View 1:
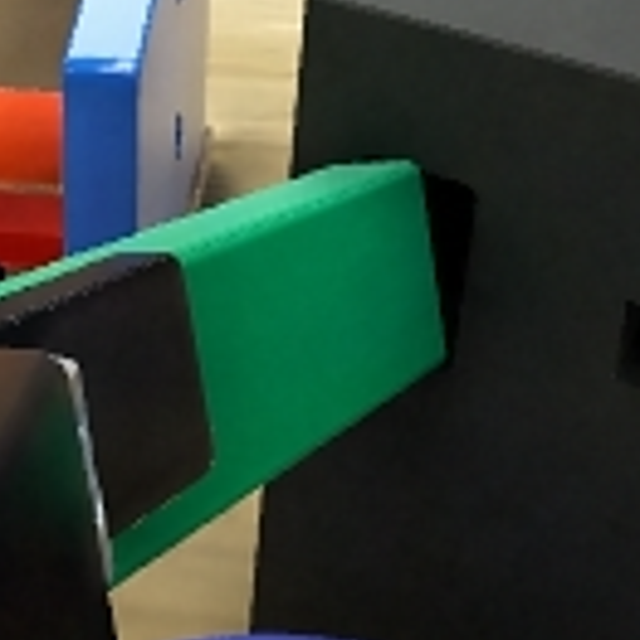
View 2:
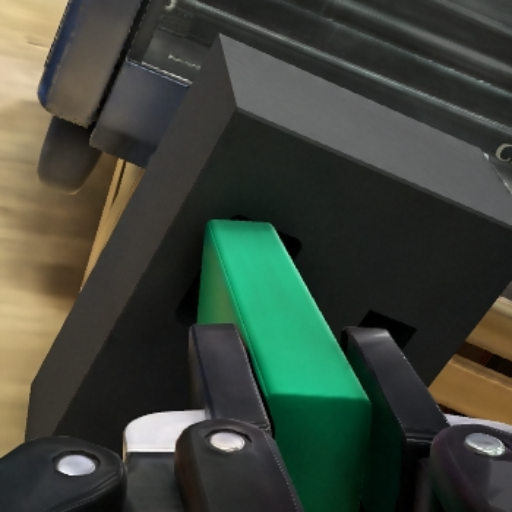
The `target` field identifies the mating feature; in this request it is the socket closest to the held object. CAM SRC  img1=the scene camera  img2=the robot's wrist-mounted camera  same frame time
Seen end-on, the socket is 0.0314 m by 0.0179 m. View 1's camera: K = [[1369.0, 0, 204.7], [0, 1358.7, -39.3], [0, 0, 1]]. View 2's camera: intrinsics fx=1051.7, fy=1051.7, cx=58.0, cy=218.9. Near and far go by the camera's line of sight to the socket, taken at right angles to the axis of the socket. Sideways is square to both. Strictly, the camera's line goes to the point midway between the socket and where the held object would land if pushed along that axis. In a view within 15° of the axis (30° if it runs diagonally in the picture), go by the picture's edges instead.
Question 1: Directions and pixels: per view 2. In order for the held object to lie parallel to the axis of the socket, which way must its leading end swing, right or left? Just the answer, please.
Right

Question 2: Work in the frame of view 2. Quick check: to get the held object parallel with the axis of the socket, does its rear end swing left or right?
Left

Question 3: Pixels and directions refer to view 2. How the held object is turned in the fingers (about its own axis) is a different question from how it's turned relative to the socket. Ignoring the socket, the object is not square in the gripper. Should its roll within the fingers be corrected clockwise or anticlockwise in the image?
Anticlockwise

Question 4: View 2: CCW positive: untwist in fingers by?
+2°

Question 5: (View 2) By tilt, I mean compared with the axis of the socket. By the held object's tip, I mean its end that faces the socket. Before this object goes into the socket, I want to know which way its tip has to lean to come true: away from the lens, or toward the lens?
Toward the lens

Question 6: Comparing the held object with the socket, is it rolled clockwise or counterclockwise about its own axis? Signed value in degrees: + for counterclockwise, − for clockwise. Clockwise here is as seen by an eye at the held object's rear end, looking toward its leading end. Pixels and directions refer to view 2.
21

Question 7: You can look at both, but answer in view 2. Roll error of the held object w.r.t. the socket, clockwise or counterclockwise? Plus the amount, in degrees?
21° counterclockwise

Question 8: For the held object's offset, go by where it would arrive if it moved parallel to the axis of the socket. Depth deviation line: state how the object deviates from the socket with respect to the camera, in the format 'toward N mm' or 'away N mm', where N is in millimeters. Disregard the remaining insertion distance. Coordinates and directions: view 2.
toward 2 mm
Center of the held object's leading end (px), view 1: (385, 262)
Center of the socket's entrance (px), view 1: (405, 264)
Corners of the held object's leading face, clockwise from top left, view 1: (325, 165), (420, 160), (448, 364), (352, 360)
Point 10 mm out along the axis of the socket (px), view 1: (377, 297)
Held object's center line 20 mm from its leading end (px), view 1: (316, 297)
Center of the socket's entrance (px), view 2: (236, 281)
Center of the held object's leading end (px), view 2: (234, 282)
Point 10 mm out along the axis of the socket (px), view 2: (240, 306)
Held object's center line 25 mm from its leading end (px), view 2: (248, 322)
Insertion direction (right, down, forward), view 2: [0.05, -0.49, 0.87]
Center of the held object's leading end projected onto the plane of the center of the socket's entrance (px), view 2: (232, 273)
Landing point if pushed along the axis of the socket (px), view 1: (395, 251)

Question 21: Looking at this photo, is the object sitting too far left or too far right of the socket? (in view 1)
It's sitting too far left.

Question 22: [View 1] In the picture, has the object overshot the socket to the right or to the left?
It has overshot to the left.
